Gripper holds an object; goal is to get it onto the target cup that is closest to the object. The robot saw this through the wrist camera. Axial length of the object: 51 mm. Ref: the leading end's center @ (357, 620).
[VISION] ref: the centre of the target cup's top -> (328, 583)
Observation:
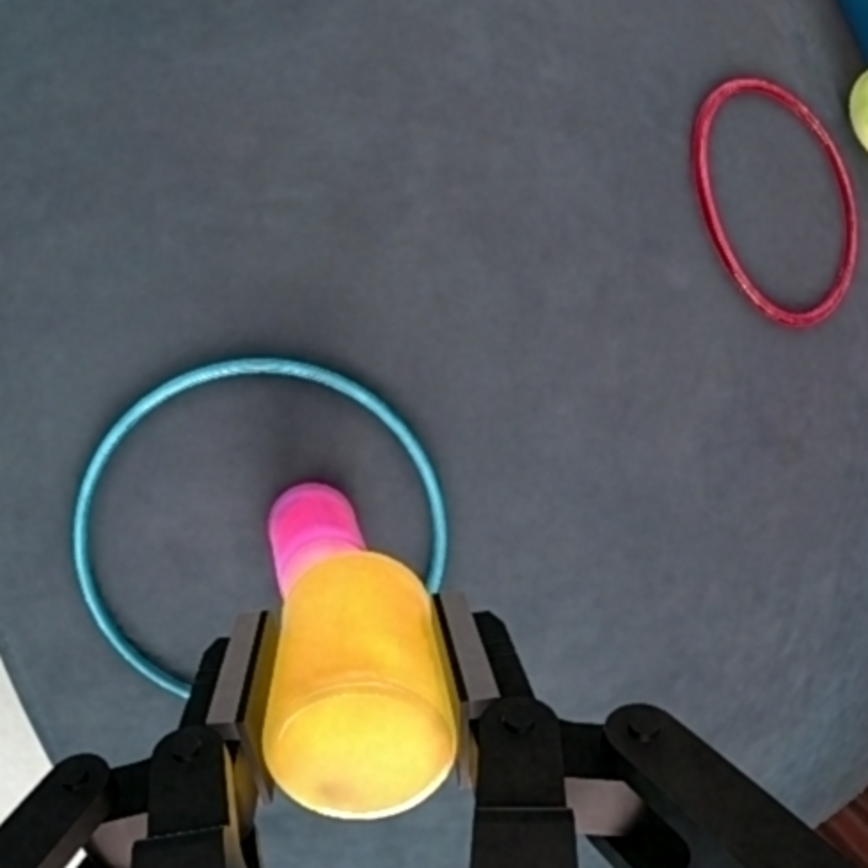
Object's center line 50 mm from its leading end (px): (359, 753)
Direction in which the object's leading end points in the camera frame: [-0.02, -0.36, 0.93]
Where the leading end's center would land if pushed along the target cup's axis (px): (341, 575)
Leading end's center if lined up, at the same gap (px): (341, 629)

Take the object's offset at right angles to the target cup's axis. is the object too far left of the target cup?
no

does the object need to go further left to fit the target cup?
yes

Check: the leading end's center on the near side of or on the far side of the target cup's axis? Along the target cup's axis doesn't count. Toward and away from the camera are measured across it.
Near side

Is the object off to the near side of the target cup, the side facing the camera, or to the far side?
near
